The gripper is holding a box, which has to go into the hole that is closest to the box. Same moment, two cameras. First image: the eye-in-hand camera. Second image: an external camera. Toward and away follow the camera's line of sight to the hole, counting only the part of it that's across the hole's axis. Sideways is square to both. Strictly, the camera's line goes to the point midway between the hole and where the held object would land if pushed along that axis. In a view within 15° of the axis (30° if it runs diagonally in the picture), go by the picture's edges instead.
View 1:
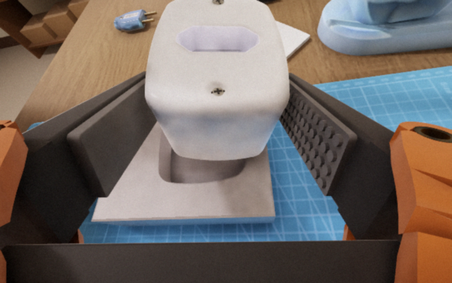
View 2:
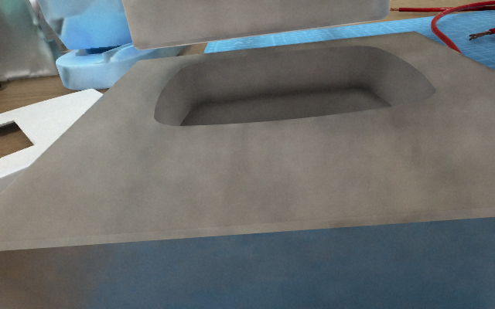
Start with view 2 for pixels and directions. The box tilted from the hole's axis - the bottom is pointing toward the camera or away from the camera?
toward
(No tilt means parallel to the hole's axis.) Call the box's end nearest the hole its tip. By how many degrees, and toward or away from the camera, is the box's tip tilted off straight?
12 degrees, toward the camera.
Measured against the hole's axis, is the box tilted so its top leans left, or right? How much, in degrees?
left, 1°
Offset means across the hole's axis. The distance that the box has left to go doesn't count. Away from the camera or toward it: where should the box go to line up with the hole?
Toward it
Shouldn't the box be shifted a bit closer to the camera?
Yes
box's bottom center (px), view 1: (218, 106)
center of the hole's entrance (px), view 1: (202, 126)
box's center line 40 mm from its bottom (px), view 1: (218, 52)
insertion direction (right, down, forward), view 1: [0.19, 0.47, 0.86]
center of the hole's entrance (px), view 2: (283, 77)
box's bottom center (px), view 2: (258, 35)
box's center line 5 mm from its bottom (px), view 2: (256, 20)
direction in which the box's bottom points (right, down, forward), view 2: [0.12, 0.94, 0.33]
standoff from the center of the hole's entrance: 11 mm
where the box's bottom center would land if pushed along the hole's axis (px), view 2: (260, 66)
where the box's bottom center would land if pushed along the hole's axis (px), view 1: (222, 116)
